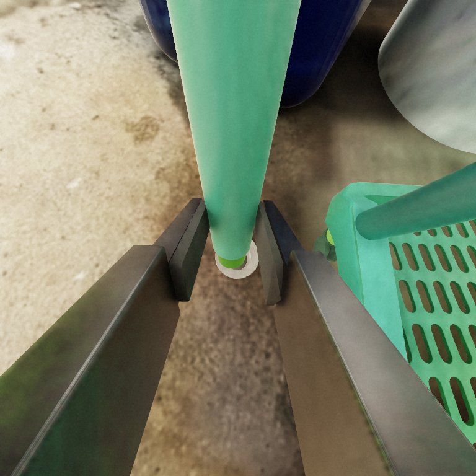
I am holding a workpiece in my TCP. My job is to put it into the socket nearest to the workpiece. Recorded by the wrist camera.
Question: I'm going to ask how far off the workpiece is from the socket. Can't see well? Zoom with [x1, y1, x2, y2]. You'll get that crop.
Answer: [120, 140, 310, 330]
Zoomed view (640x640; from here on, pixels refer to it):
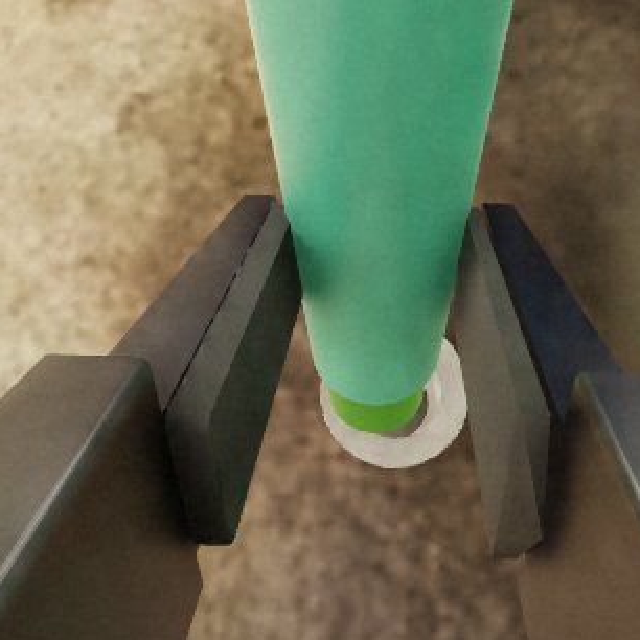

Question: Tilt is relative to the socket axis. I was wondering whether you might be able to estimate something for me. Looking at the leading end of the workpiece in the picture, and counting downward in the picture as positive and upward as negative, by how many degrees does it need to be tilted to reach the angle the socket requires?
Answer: -20.0°

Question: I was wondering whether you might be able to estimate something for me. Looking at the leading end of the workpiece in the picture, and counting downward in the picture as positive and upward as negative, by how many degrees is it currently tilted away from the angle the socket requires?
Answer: +20.0°

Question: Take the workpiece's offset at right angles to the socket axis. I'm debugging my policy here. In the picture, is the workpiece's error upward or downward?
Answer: Downward

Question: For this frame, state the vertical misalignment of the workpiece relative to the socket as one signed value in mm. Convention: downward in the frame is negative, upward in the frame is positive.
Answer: -2.4 mm

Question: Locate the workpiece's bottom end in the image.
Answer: (376, 390)

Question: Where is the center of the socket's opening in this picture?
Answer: (395, 391)

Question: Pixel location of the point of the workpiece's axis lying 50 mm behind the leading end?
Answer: (377, 231)

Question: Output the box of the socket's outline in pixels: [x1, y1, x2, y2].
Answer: [348, 345, 441, 438]

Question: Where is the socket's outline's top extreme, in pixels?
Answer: (395, 345)

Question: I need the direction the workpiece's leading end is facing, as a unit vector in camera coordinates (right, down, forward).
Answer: [-0.04, 0.52, 0.85]

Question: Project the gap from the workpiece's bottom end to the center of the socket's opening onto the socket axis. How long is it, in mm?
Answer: Can't tell exactly from nearly end-on: roughly 16 to 32 mm. A side view would settle it.

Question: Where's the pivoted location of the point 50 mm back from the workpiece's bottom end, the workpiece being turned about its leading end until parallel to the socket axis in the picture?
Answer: (375, 351)

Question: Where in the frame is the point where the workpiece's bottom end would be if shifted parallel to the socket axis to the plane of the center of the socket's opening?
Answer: (376, 400)

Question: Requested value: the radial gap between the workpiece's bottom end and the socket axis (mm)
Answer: 5.5 mm
